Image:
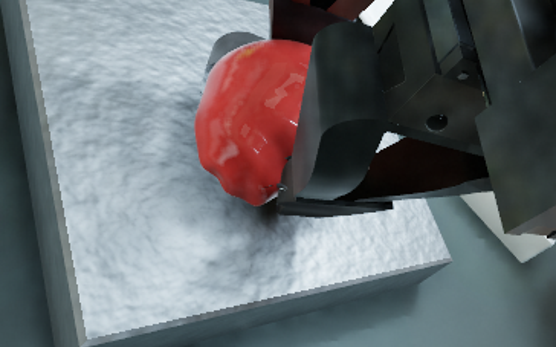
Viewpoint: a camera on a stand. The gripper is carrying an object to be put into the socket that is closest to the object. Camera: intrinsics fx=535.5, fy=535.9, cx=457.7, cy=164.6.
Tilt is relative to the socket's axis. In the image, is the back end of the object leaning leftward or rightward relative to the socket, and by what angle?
Rightward, 6°

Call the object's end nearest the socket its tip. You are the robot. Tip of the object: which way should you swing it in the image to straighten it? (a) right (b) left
a

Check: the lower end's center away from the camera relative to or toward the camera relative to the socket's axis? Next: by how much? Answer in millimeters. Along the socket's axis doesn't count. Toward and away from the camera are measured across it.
23.9 mm toward

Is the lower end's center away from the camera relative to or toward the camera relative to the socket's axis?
Toward

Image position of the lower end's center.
(280, 136)

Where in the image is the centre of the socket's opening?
(281, 97)

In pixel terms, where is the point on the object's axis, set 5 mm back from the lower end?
(289, 128)

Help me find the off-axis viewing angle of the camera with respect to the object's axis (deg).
44

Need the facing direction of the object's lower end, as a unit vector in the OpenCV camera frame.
[-0.70, 0.45, 0.56]

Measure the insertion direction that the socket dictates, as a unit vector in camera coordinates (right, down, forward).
[-0.63, 0.52, 0.58]

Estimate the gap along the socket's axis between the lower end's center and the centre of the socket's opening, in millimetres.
8.5

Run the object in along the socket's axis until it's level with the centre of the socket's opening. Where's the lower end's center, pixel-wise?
(268, 152)

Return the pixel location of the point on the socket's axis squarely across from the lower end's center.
(293, 82)

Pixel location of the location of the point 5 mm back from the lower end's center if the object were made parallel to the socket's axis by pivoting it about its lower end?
(287, 127)
